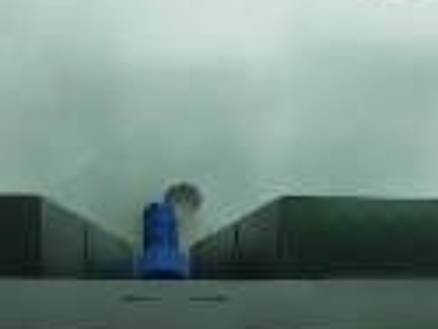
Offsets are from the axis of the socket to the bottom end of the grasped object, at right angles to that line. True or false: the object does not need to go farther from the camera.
True

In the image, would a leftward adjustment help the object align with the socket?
No

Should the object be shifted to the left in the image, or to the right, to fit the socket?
It should be shifted to the right.

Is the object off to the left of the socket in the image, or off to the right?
It's off to the left.
